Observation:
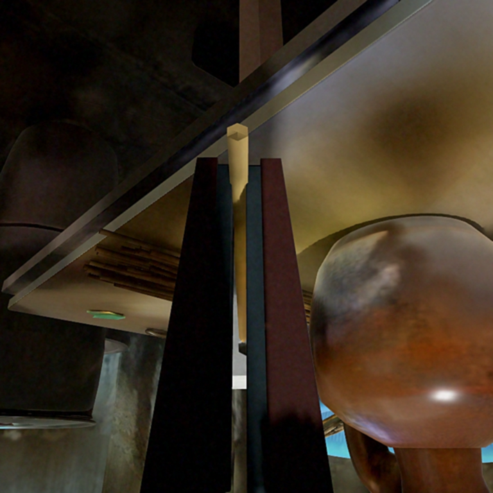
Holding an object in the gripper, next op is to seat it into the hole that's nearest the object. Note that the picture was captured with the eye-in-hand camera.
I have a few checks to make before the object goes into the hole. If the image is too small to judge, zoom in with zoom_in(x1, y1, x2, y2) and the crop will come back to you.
zoom_in(190, 310, 290, 410)
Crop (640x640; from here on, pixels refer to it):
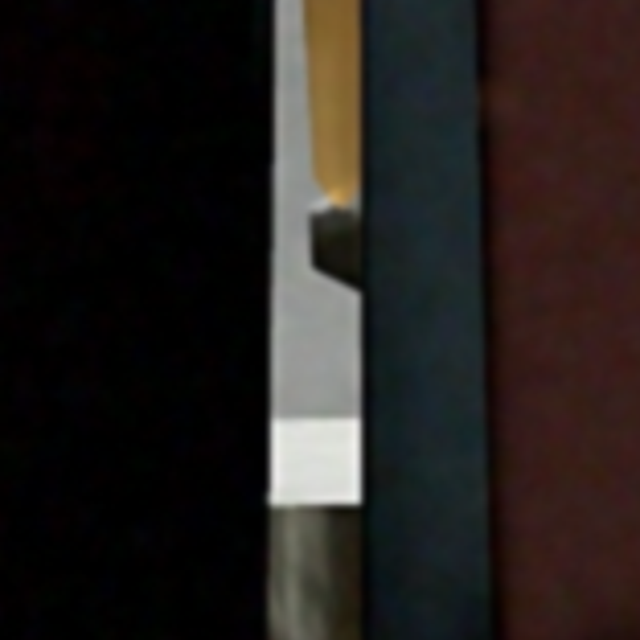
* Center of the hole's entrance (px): (366, 235)
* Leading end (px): (340, 197)
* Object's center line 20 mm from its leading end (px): (338, 110)
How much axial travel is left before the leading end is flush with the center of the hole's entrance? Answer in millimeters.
Hard to tell when looking along the axis: roughly 2 to 23 mm. A look from the side would help.
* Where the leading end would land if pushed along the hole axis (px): (337, 239)
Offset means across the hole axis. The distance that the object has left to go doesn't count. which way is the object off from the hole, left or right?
left
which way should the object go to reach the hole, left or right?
right
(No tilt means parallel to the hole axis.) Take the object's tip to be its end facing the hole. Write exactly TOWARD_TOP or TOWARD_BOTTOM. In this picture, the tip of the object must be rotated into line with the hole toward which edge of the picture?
TOWARD_TOP
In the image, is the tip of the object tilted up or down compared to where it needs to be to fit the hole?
down
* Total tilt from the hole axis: 4°
